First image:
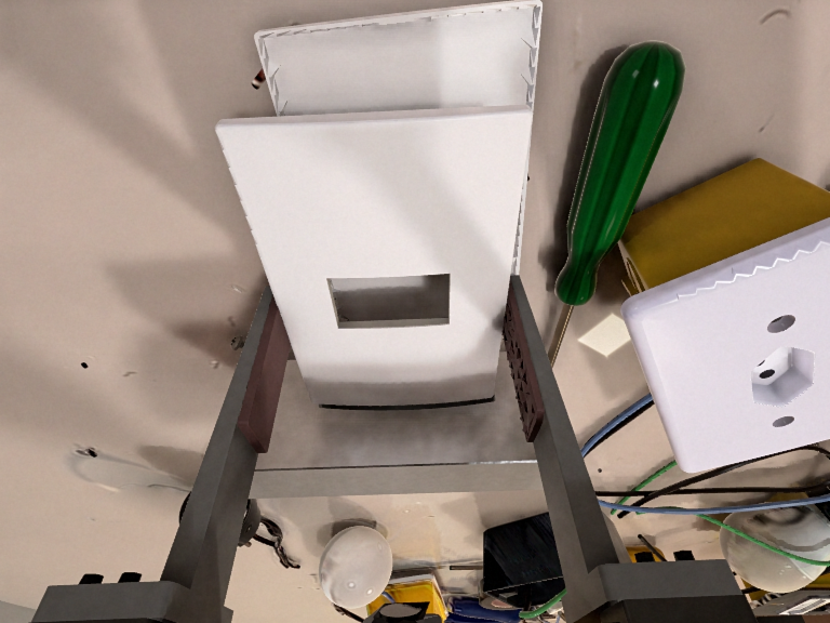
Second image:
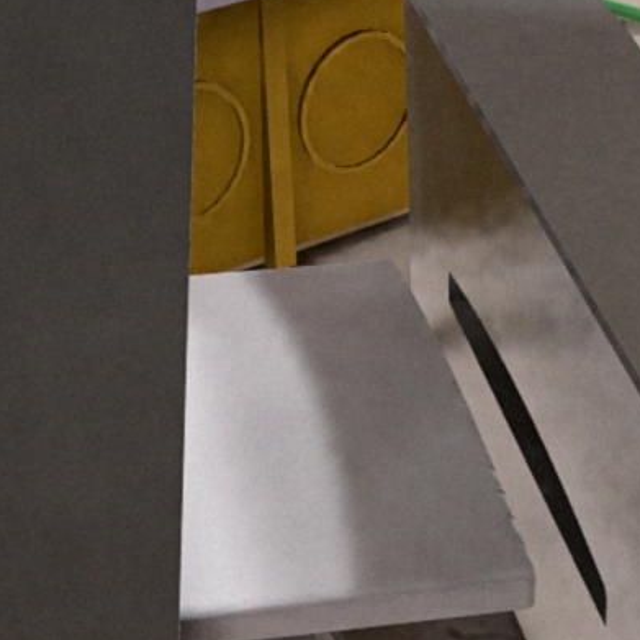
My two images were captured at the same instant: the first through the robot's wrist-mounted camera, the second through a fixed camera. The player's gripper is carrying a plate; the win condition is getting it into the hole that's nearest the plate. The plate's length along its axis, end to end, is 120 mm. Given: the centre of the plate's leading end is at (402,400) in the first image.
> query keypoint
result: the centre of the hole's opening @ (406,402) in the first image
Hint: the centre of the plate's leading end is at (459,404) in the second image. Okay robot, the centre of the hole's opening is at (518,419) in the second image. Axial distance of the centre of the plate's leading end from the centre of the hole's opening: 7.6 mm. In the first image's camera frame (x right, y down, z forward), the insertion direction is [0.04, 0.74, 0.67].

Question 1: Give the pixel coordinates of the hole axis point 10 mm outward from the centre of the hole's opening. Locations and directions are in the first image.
(405,389)

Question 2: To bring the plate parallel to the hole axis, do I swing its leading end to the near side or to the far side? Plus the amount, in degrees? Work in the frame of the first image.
1° to the near side

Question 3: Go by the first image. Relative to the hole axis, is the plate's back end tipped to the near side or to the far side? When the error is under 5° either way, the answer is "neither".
neither

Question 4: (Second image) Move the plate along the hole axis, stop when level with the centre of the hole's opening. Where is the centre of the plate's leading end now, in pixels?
(521,397)

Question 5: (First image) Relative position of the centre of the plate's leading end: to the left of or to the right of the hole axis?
Left

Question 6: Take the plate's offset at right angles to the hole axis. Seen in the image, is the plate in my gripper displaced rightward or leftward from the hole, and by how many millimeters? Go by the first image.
Leftward, 1.9 mm

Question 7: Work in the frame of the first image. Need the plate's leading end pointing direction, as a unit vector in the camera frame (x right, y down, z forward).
[0.04, 0.73, 0.68]

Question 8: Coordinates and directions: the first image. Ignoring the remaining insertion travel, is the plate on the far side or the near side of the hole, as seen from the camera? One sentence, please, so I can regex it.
It is on the near side.

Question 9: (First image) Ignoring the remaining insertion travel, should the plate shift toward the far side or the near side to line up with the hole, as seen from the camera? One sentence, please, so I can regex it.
It should shift toward the far side.

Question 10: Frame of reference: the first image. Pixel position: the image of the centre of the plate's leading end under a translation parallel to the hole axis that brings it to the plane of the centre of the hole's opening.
(403,410)

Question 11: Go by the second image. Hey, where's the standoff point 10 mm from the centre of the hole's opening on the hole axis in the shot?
(437,429)

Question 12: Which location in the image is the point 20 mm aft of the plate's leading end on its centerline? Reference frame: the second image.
(290,420)

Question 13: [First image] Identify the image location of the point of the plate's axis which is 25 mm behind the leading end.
(398,363)

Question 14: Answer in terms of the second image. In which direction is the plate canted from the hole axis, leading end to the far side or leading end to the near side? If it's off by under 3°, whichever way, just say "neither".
neither

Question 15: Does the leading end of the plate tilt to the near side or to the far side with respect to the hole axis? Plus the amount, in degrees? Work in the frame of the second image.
0°
